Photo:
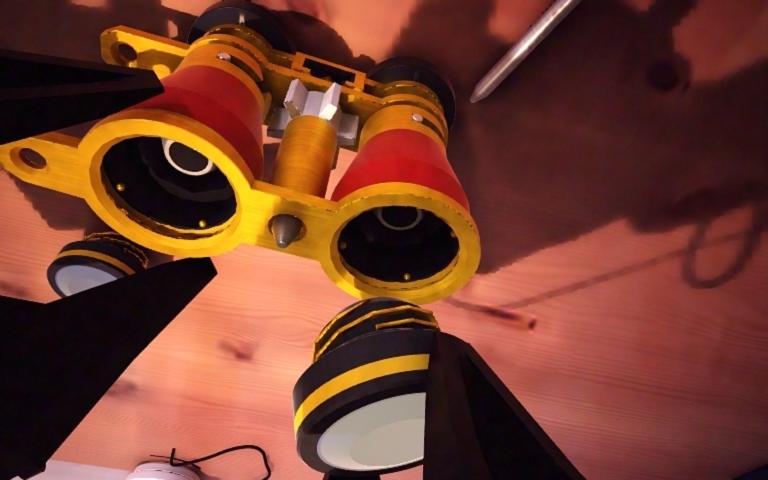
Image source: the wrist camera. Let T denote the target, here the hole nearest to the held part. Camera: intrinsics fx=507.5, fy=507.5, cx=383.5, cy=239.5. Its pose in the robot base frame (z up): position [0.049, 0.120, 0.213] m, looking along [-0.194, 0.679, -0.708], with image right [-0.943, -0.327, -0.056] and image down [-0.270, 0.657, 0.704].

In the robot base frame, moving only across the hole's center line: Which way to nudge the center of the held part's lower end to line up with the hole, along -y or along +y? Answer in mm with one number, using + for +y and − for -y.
-8.0
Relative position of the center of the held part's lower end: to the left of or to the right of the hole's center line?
Left
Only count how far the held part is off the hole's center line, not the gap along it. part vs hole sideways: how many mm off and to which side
6.5 mm, left
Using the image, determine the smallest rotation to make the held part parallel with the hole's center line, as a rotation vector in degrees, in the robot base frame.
[-5, 14, 0]
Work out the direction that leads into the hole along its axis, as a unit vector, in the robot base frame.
[0.00, 0.00, -1.00]
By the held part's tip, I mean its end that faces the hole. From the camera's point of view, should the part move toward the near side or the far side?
Toward the near side.
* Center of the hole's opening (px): (397, 256)
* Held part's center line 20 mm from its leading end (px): (386, 383)
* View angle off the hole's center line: 46.7°
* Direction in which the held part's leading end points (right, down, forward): [-0.21, -0.69, 0.69]
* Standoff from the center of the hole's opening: 23.5 mm
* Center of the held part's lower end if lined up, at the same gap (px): (394, 314)
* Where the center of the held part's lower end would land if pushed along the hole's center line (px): (377, 268)
